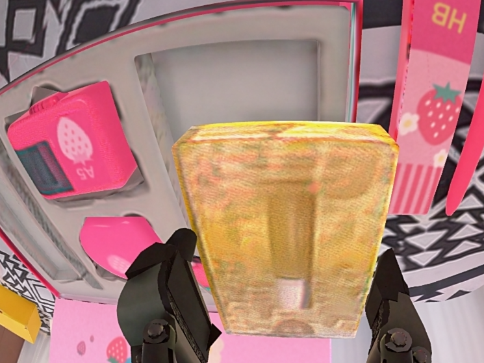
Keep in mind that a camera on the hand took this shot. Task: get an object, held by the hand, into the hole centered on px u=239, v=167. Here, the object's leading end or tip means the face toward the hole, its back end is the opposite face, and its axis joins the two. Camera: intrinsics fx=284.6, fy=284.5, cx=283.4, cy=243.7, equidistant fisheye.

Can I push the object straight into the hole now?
Not yet. Tilt the object's back end 9° away from the camera, pivoting on its leading end. Shift the object 29.4 mm left and 22.8 mm toward the camera. Then guide it straight in.
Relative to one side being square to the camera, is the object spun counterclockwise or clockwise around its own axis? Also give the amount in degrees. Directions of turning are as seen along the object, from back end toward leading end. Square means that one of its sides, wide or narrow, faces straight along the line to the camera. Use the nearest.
counterclockwise, 2°
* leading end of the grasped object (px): (289, 238)
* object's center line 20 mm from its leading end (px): (288, 266)
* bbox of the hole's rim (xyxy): [132, 33, 325, 249]
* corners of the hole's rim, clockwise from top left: (132, 56), (325, 33), (316, 249), (196, 249)
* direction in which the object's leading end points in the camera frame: [0.02, -0.65, 0.76]
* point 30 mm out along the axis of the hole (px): (229, 205)
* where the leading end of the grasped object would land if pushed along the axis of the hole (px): (289, 206)
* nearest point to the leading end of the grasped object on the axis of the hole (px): (231, 197)
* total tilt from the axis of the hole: 9°
